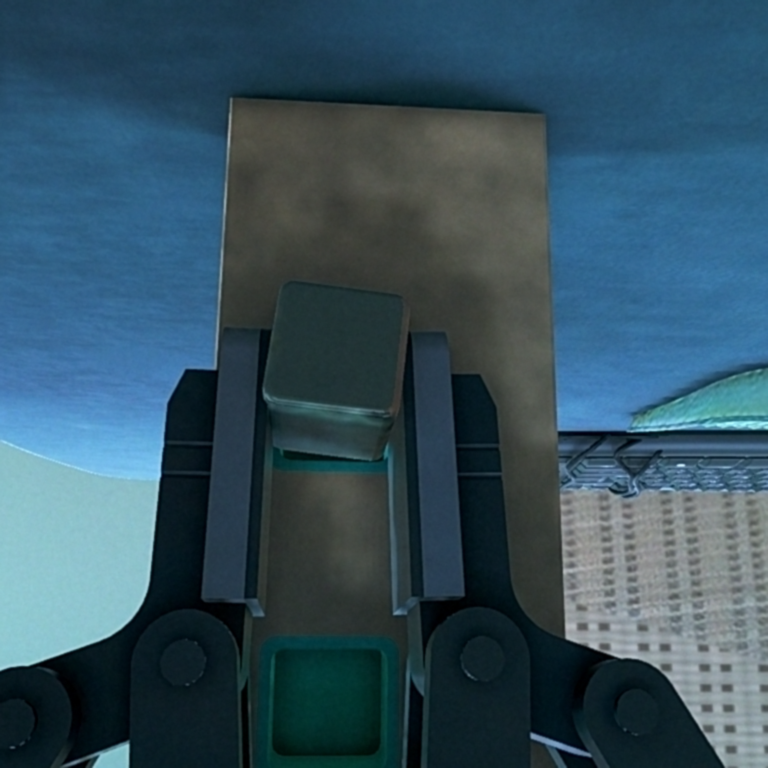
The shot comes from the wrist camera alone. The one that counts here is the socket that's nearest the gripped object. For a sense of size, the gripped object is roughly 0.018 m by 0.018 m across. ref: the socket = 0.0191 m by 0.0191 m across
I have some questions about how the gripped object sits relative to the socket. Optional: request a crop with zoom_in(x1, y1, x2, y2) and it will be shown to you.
zoom_in(210, 350, 440, 580)
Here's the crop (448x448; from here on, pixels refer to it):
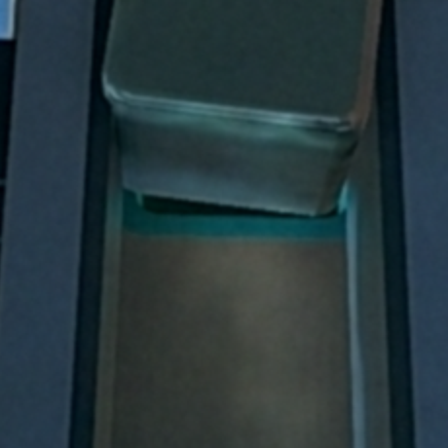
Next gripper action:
Swing the gripped object's back end 7° toward the bottom of the picture, pivoting on its leading end. Roll it 6° anticlockwise, as seen from its back end. Shift the gripped object 0.7 mm to the right and 2.2 mm toward the top of the picture. Then guide it straight in.
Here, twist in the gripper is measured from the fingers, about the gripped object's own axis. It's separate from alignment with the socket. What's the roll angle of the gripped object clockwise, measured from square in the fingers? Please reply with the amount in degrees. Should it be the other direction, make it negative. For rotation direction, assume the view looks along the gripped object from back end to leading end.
7
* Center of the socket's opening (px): (245, 111)
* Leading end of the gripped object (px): (239, 101)
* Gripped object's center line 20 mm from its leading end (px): (248, 6)
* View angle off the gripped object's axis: 19°
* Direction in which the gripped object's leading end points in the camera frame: [-0.09, 0.35, 0.93]
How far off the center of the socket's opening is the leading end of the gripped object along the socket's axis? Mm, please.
Unclear when looking along the axis: about 7 to 23 mm. A side view would settle it.
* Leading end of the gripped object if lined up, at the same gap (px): (248, 74)
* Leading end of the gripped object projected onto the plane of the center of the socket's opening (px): (236, 135)
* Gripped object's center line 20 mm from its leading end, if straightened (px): (244, 40)
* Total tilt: 7°
